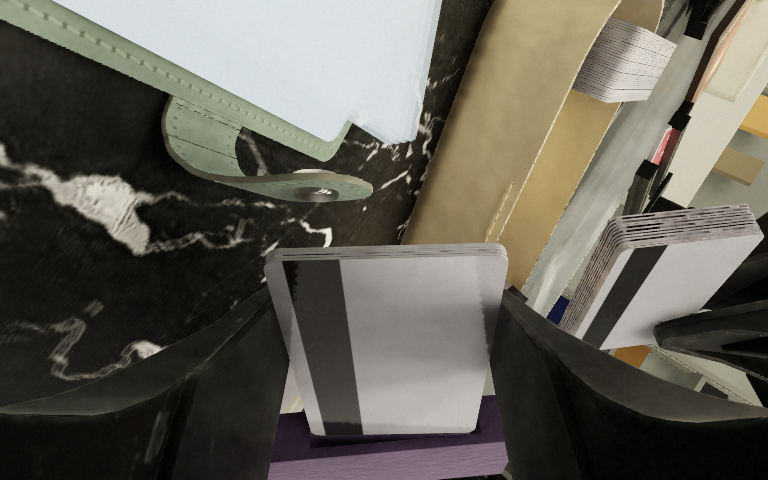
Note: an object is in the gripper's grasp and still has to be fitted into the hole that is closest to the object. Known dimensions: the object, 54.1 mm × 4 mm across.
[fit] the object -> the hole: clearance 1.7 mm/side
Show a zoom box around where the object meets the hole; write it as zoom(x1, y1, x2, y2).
zoom(240, 150, 570, 480)
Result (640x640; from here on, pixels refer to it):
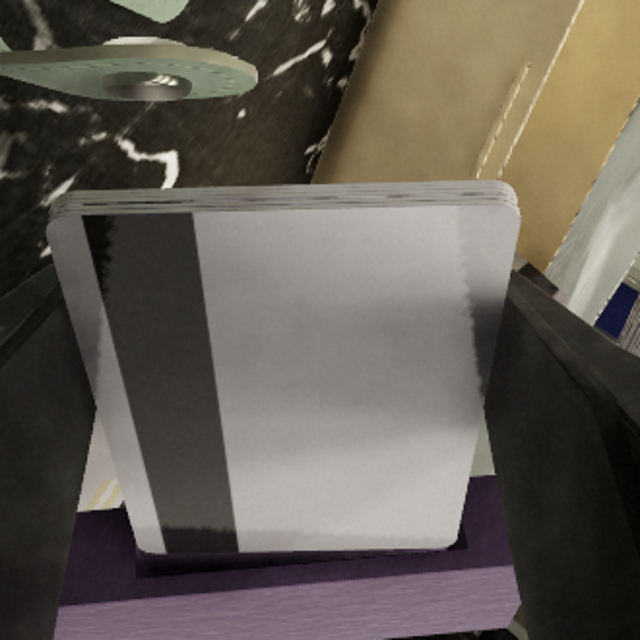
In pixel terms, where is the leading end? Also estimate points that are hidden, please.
(297, 540)
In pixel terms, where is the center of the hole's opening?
(300, 542)
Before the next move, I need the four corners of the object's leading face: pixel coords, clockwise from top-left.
(145, 532), (448, 526), (451, 548), (143, 554)
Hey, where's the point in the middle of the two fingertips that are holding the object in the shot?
(285, 251)
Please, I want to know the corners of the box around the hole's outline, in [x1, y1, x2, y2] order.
[135, 506, 468, 579]
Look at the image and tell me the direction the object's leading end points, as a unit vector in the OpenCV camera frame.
[0.03, 0.71, 0.71]
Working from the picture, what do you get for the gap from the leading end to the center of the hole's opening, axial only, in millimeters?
1.5
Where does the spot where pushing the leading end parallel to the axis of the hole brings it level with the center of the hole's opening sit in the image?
(297, 542)
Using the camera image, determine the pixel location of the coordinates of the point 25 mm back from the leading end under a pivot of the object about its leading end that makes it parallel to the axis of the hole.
(294, 487)
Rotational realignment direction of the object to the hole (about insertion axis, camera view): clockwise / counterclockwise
counterclockwise
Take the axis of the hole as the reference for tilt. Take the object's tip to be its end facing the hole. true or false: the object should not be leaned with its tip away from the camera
false
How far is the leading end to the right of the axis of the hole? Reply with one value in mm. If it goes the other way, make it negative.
-0.6
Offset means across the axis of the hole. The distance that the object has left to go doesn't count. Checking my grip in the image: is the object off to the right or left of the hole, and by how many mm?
Left, 0.6 mm
